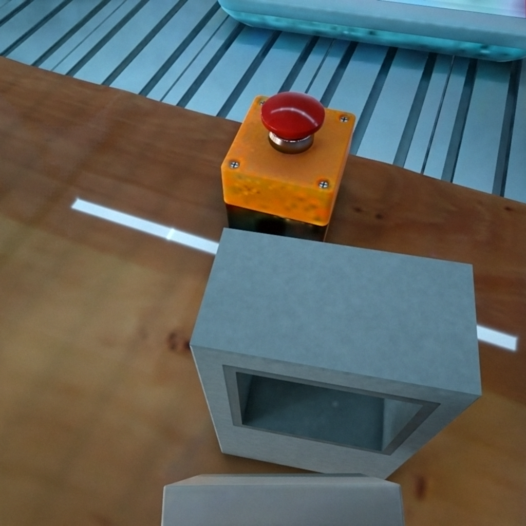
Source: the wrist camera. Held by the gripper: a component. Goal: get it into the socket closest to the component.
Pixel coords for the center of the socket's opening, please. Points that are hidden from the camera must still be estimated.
[318, 416]
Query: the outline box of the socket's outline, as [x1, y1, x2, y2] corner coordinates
[235, 371, 423, 451]
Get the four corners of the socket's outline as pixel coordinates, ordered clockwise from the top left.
[235, 371], [423, 405], [382, 451], [242, 424]
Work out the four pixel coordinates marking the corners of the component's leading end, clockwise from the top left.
[163, 485], [200, 474], [361, 473], [401, 484]
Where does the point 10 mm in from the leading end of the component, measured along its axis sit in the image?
[281, 514]
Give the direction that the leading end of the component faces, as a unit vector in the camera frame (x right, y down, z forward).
[-0.01, -0.93, 0.37]
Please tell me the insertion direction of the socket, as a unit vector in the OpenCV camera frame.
[0.18, -0.81, 0.55]
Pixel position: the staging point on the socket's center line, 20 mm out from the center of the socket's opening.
[311, 472]
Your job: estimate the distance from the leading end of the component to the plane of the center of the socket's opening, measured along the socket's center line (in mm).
27.8
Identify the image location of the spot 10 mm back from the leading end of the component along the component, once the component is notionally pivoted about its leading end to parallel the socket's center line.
[275, 514]
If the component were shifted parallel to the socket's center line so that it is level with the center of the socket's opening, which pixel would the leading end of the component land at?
[294, 390]
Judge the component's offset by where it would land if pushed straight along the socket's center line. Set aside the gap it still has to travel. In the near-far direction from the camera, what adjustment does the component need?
Move it farther from the camera.
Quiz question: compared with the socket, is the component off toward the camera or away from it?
Toward it
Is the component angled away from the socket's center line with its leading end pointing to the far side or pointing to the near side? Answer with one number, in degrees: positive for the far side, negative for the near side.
-13.3
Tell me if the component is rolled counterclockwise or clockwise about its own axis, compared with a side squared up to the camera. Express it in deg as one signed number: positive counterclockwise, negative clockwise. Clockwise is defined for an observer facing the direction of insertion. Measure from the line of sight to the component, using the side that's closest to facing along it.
-0.2
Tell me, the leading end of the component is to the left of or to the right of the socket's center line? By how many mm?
9.6 mm left
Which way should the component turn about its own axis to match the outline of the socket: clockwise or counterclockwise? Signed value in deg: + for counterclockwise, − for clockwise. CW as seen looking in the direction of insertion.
-0.7
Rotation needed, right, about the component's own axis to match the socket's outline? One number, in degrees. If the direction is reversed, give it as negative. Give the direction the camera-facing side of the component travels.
0.7
